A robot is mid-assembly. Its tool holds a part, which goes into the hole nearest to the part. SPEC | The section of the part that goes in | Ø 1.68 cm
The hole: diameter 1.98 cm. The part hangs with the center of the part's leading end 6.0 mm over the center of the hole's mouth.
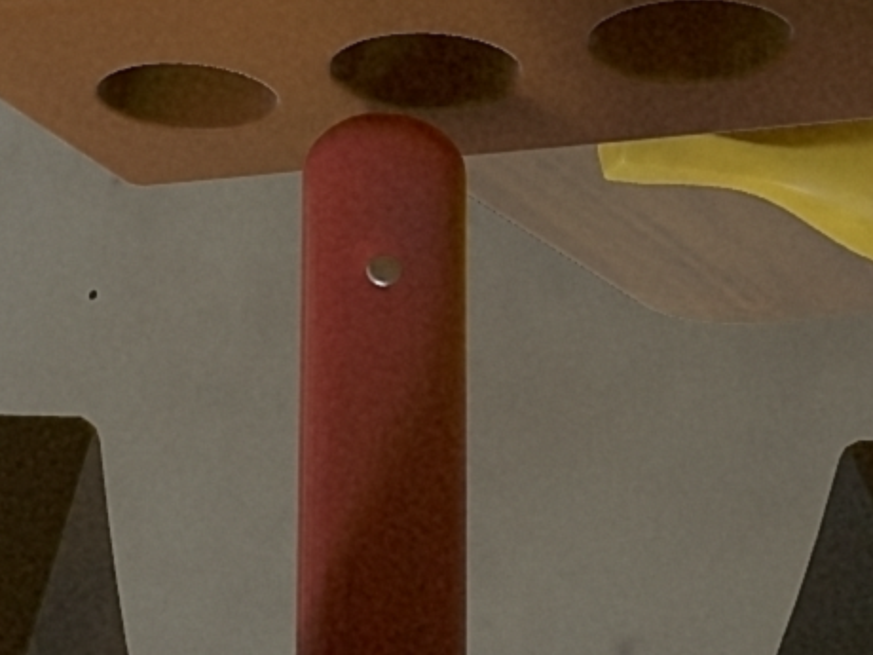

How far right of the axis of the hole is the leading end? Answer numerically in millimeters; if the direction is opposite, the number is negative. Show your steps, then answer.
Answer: Leading end at (384, 125), hole at (425, 71)
Gap along the axis ≈ 6.0 mm
Pushed straight in, it lands at (386, 71)
Its miss has a component of 39.3 px left
Scale that way ≈ 9.52 px/mm
Offset = 39.3 / 9.52 = 4.1 mm
Answer: -4.1
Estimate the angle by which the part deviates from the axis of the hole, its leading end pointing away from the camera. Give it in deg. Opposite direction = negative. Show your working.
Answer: Leading end at (384, 125)
30 mm back along its center line: (382, 411)
If it were straight, that would be at (378, 418)
The difference has a component of 5.7 px toward the camera
At about 2.16 px/mm, that's 5.7 / 2.16 = 2.6 mm
Its rear end leans asin(2.6 / 30) = 5° that way, so its leading end points away from the camera
Answer: 5
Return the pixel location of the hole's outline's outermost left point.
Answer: (329, 70)
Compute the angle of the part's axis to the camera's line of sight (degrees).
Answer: 64°
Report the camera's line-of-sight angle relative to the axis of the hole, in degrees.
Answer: 68°
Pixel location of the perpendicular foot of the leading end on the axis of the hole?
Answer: (424, 125)
